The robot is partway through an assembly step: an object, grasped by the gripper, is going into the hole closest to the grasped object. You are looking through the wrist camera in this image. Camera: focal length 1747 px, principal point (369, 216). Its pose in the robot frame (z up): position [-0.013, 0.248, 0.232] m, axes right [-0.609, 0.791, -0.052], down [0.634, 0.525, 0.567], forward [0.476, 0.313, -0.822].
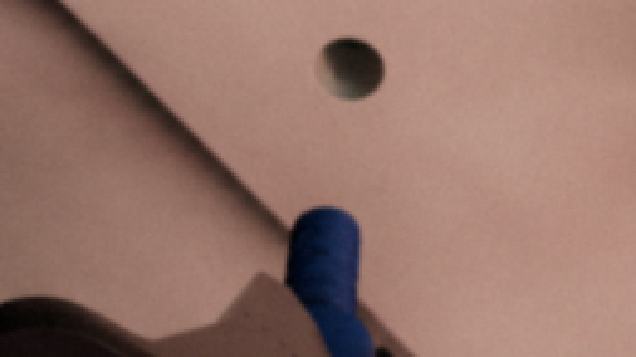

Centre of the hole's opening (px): (348, 70)
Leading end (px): (325, 234)
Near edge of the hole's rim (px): (352, 39)
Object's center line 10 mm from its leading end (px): (320, 288)
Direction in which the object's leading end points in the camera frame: [0.04, -0.58, 0.81]
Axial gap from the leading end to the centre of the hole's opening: 33.6 mm
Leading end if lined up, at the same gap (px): (330, 217)
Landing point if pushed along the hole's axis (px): (344, 86)
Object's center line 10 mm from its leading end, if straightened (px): (319, 287)
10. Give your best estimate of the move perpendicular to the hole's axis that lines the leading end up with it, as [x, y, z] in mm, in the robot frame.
[-2.3, -1.1, 0.0]
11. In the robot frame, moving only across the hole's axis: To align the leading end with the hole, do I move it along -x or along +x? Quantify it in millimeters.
2.3 mm -x
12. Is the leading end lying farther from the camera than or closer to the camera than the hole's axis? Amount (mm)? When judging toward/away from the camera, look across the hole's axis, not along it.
2.6 mm farther
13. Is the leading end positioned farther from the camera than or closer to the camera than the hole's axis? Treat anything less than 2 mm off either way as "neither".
Farther
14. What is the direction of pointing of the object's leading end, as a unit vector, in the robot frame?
[0.00, -0.02, -1.00]
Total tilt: 1°
